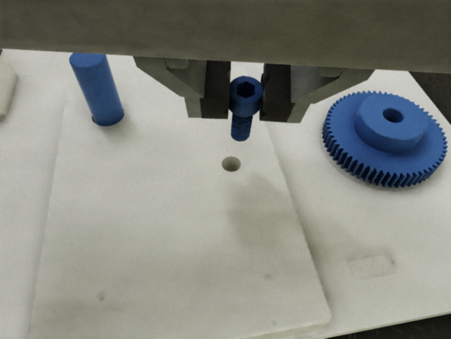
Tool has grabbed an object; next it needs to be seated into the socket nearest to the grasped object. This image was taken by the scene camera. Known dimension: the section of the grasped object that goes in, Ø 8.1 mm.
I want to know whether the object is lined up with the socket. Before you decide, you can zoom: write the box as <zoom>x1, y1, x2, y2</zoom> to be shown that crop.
<zoom>130, 40, 290, 200</zoom>
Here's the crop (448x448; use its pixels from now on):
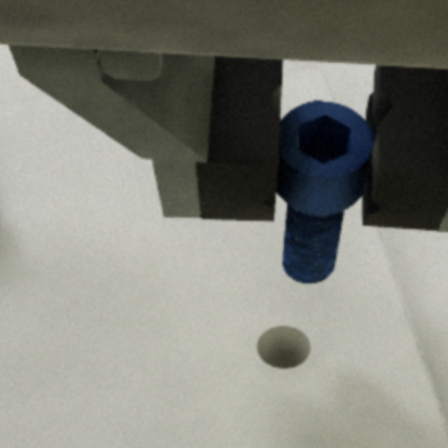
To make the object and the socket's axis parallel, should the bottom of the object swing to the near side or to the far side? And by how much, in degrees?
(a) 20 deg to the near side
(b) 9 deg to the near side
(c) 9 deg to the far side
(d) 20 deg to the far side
b
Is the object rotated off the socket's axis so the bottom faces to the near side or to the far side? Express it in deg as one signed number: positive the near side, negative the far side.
-9
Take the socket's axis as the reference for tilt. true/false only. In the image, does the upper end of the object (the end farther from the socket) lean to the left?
false
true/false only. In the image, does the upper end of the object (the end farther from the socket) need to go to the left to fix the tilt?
true
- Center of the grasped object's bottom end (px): (308, 261)
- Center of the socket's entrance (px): (283, 346)
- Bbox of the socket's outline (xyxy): [257, 325, 310, 367]
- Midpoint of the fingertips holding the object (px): (318, 181)
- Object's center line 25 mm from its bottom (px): (322, 153)
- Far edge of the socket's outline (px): (285, 325)
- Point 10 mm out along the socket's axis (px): (285, 308)
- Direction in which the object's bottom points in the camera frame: [-0.03, 0.46, 0.89]
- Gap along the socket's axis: 21.0 mm
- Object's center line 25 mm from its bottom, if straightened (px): (317, 131)
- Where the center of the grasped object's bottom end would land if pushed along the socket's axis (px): (303, 346)
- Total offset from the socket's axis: 3.3 mm
